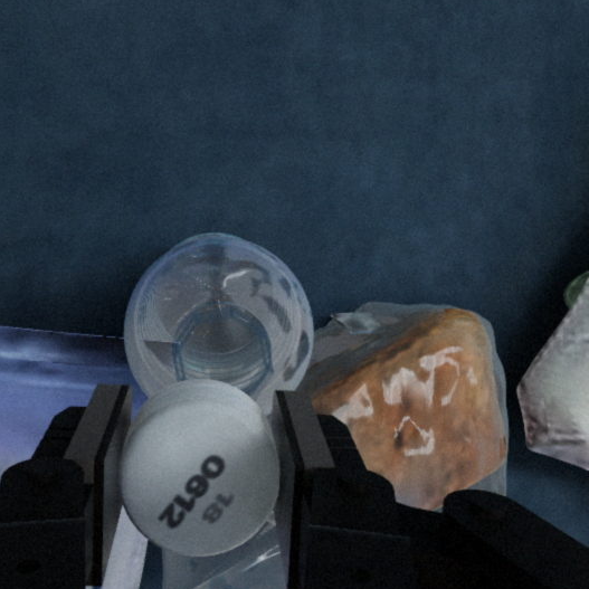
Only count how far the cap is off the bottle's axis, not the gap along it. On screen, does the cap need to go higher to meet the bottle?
Yes

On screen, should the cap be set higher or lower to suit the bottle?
higher

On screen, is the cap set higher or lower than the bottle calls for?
lower

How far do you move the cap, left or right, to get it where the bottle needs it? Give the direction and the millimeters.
5 mm right

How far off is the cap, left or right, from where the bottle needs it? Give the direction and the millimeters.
5 mm left

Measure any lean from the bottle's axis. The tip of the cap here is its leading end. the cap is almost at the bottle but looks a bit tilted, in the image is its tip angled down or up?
its tip is angled up.

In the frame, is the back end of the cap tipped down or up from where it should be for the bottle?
down
